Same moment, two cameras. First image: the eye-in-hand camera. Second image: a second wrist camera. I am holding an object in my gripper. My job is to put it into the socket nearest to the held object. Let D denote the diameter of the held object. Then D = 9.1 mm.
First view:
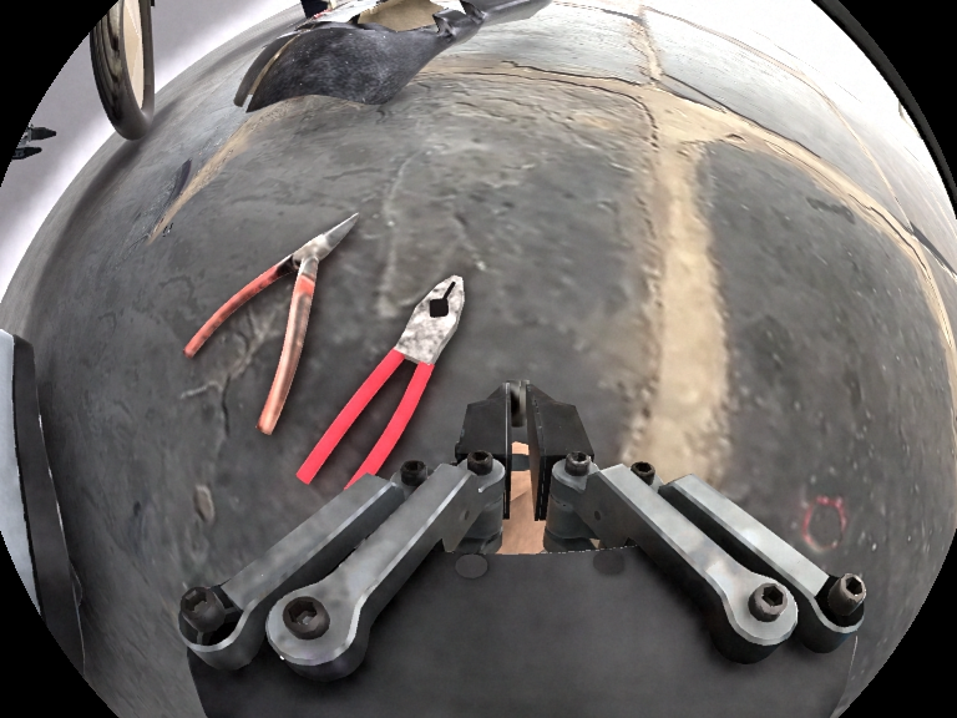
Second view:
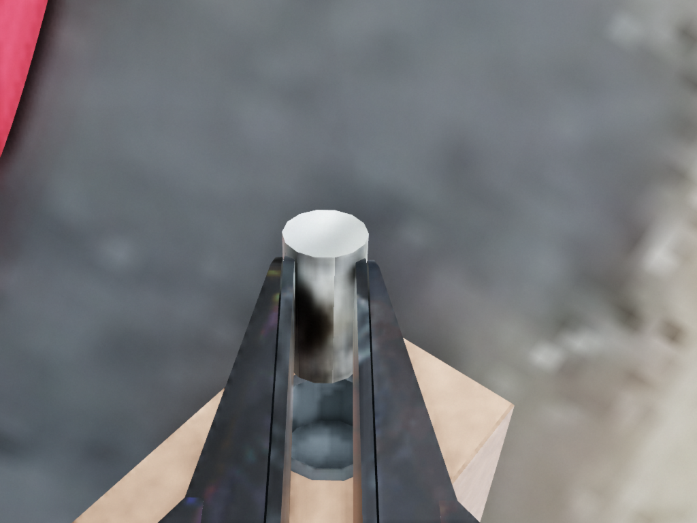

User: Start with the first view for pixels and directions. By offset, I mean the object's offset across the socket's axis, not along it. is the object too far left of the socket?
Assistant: yes
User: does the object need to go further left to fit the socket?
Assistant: no
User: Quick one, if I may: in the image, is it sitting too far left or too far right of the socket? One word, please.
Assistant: left
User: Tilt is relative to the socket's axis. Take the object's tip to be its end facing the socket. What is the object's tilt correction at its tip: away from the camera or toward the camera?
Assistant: The tip needs 9° away from the camera.
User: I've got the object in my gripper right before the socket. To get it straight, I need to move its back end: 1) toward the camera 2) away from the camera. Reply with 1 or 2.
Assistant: 1
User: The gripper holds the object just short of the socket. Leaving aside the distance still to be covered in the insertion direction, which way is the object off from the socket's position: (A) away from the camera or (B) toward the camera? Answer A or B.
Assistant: B
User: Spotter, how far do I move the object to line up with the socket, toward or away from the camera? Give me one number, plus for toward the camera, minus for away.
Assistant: -3 mm
